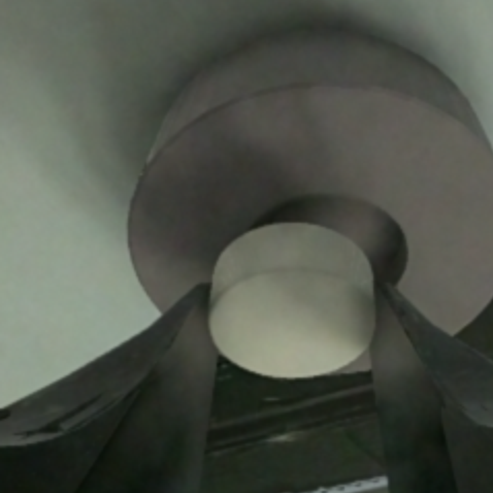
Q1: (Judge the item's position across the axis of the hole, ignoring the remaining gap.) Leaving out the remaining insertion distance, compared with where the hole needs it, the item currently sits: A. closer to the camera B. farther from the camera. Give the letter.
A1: B
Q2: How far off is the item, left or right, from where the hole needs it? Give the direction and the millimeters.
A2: 8.6 mm left
